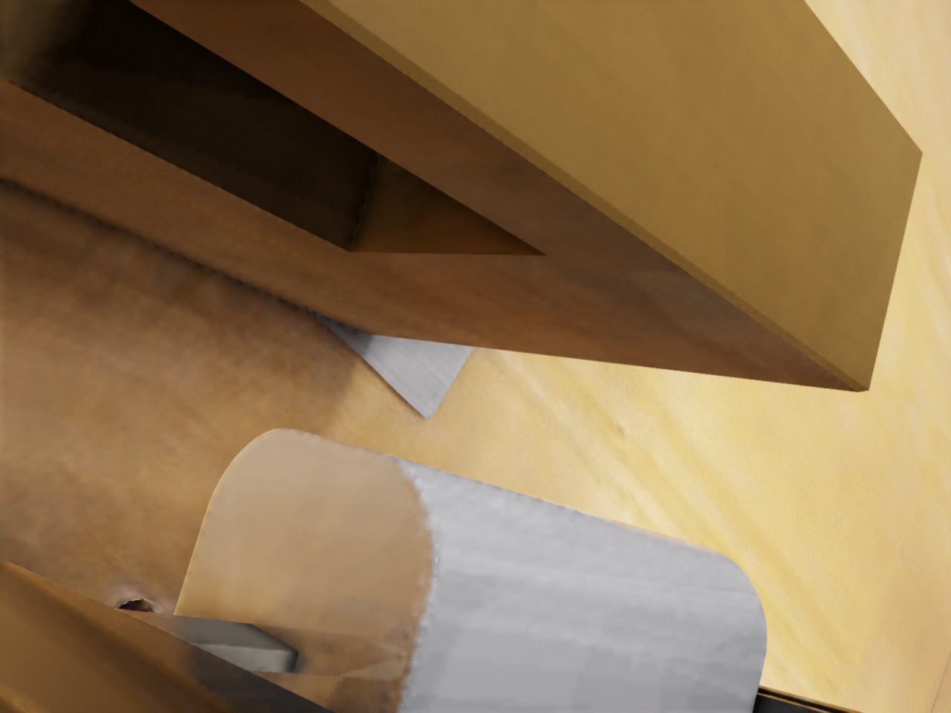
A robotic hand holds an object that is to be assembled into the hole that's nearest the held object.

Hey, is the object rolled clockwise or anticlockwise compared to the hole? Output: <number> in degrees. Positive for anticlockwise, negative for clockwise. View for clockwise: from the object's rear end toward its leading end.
1
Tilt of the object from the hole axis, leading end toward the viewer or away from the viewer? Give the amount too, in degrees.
toward, 1°
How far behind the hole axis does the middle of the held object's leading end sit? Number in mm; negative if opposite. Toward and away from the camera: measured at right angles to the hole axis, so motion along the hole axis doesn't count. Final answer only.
5.5
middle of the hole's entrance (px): (251, 153)
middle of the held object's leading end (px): (525, 494)
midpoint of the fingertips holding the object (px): (328, 652)
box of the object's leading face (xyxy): [258, 419, 750, 558]
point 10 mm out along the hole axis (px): (211, 272)
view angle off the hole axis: 74°
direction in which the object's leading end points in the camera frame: [0.27, -0.95, 0.13]
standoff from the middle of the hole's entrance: 19.4 mm
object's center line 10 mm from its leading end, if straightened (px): (492, 611)
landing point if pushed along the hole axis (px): (585, 278)
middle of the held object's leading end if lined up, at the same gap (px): (171, 388)
